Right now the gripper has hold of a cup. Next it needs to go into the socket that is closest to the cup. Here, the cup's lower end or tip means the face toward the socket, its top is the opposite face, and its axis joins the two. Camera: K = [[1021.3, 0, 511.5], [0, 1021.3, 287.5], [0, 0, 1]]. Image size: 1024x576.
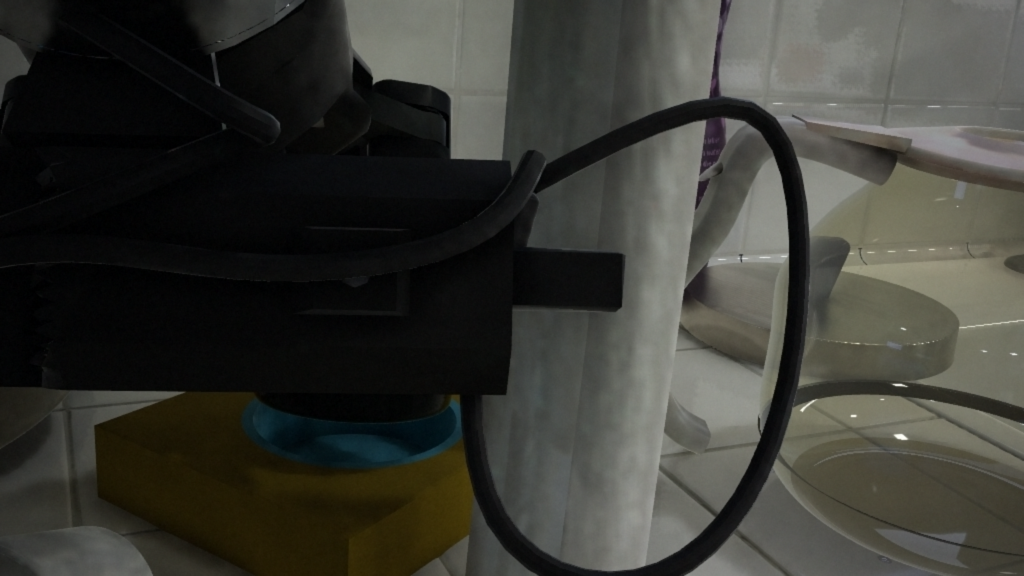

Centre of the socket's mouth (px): [356, 416]
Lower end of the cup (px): [352, 402]
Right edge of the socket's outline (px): [456, 417]
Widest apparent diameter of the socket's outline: 204 px
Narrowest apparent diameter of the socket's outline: 84 px
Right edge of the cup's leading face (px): [447, 407]
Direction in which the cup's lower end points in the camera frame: [-0.09, 0.99, 0.10]
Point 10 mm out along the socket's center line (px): [357, 392]
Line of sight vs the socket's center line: 65°
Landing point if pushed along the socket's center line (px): [351, 432]

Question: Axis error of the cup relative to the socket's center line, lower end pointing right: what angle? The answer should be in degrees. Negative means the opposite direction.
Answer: -2

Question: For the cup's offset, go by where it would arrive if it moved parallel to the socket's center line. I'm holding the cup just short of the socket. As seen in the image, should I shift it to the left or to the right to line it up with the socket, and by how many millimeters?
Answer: To the right, 1.5 mm

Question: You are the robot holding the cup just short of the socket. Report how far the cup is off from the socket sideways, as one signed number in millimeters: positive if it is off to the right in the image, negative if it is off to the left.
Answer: -1.5 mm

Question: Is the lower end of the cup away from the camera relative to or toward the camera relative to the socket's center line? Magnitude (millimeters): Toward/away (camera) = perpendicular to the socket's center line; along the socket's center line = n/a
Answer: Toward, 13.4 mm

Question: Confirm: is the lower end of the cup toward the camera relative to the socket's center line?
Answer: Yes

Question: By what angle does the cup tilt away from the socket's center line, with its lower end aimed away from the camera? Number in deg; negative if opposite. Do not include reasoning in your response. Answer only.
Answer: -11
